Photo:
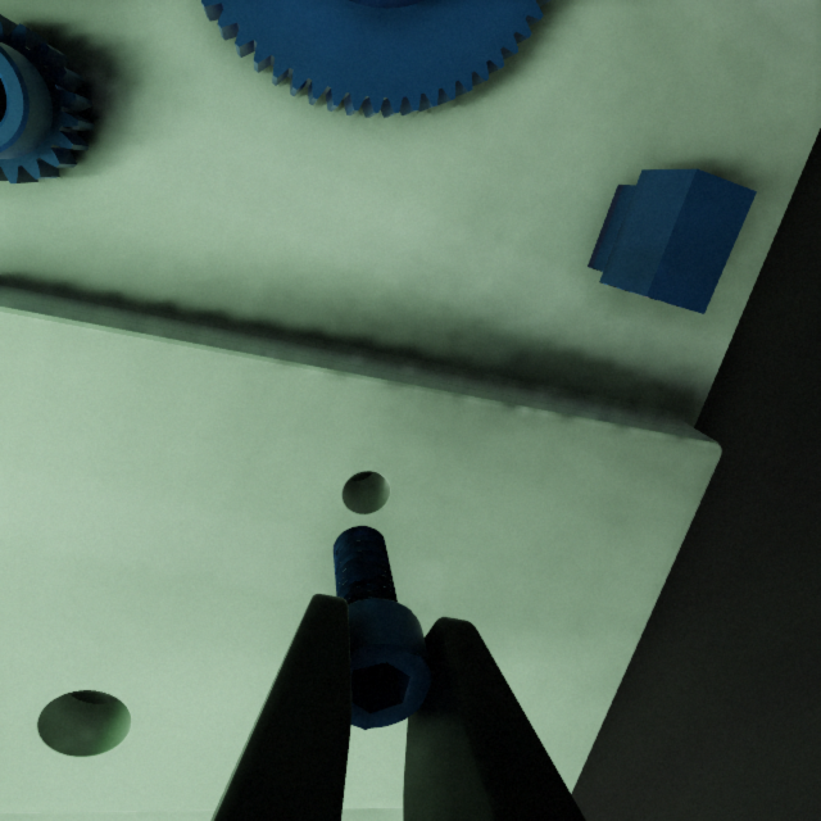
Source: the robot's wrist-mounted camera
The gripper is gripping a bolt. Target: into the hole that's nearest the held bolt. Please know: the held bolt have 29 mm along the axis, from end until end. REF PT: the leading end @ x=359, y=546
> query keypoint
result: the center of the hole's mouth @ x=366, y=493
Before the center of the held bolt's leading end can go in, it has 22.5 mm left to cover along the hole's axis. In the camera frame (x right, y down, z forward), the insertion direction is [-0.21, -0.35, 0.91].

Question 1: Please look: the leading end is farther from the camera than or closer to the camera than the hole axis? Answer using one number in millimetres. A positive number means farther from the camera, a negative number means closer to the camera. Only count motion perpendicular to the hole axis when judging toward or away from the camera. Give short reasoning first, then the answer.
Leading end at x=359, y=546, hole at x=366, y=493
Gap along the axis ≈ 22.5 mm
Pushed straight in, it lands at x=342, y=480
Its miss has a component of 18.7 px closer to the camera
Scale that way ≈ 4.66 px/mm
Offset = 18.7 / 4.66 = 4.0 mm
Answer: -4.0
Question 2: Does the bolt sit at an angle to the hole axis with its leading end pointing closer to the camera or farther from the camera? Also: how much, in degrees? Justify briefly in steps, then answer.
Leading end at x=359, y=546
20 mm back along its center line: x=370, y=636
If it were straight, that would be at x=381, y=632
The difference has a component of 0.3 px farther from the camera
At about 6.29 px/mm, that's 0.3 / 6.29 = 0.0 mm
Its rear end leans asin(0.0 / 20) = 0° that way
Answer: 0 deg
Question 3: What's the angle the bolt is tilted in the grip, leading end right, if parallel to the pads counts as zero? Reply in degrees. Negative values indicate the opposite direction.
1
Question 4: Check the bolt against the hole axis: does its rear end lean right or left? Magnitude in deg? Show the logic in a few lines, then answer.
Leading end at x=359, y=546
20 mm back along its center line: x=370, y=636
If it were straight, that would be at x=381, y=632
The difference has a component of 10.9 px left
At about 8.05 px/mm, that's 10.9 / 8.05 = 1.4 mm
Its rear end leans asin(1.4 / 20) = 4° that way, so its leading end points right
Answer: left, 4 deg
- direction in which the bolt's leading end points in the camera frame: [-0.15, -0.37, 0.92]
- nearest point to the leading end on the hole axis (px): x=387, y=559
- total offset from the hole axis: 5.4 mm
